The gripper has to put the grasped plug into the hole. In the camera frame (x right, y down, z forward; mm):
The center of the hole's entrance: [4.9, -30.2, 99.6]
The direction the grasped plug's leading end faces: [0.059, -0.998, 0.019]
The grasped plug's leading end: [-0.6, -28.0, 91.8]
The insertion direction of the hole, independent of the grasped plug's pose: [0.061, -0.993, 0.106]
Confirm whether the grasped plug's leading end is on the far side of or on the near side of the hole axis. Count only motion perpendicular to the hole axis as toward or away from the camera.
Near side
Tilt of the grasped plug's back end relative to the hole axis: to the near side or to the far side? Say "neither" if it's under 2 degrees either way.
Far side
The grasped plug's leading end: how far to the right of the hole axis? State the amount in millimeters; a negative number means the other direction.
-5.3
